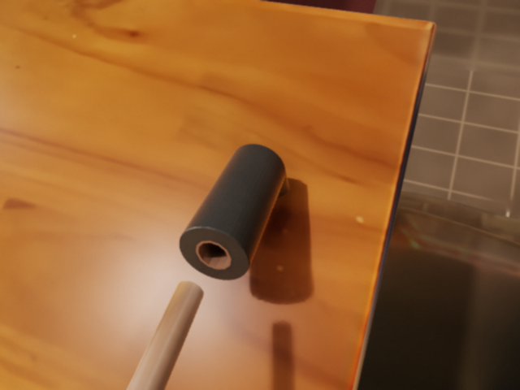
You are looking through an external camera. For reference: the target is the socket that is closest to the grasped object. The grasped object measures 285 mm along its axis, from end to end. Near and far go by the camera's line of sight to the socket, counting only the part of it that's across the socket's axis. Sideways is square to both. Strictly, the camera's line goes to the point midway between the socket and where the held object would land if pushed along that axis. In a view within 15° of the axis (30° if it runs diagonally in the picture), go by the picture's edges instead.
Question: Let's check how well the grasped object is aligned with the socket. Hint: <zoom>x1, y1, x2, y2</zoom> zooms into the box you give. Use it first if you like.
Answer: <zoom>100, 160, 330, 390</zoom>
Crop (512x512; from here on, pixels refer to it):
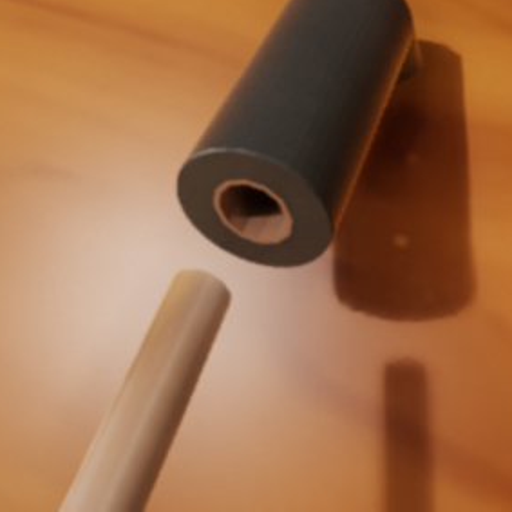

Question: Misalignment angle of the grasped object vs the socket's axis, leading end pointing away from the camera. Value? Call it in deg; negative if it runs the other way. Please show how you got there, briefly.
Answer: If it were straight, the grasped object would be seen about 59° from end-on
It's seen about 62° from end-on
Its rear end leans 62 - 59 = 3° away from the camera, so its leading end points towards the camera
Final answer: -3

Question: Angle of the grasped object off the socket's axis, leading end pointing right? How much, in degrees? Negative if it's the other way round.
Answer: -3

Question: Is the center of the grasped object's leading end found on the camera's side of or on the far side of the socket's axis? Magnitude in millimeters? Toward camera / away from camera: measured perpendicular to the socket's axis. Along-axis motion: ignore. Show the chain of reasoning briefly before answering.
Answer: Leading end at (203,285), socket at (252,212)
Gap along the axis ≈ 16.0 mm
Pushed straight in, it lands at (247,203)
Its miss has a component of 6.0 px towards the camera
Scale that way ≈ 3.92 px/mm
Offset = 6.0 / 3.92 = 1.5 mm
Final answer: 1.5 mm to the camera's side

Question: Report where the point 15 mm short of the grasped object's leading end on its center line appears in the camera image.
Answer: (157,385)

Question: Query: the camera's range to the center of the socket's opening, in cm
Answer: 12.9 cm

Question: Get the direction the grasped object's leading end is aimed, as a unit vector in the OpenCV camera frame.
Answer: [0.26, -0.66, 0.71]

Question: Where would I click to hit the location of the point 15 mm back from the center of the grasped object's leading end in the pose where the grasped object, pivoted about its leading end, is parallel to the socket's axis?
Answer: (153,381)
